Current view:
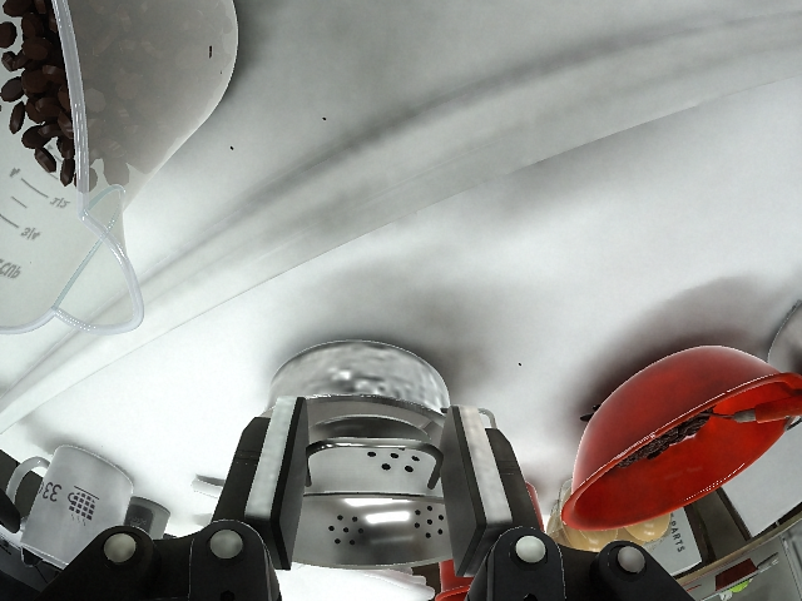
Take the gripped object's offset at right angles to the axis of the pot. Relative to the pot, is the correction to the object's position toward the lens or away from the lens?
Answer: Away from the lens

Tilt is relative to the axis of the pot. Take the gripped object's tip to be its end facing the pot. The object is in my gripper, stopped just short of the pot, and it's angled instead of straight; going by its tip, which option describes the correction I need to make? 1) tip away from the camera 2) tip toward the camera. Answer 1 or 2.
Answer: 1

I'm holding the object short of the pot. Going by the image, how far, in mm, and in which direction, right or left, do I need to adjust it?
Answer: 4 mm, left

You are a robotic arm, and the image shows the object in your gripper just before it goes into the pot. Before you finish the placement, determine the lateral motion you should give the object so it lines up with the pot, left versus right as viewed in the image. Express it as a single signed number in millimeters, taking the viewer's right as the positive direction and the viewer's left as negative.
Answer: -4 mm
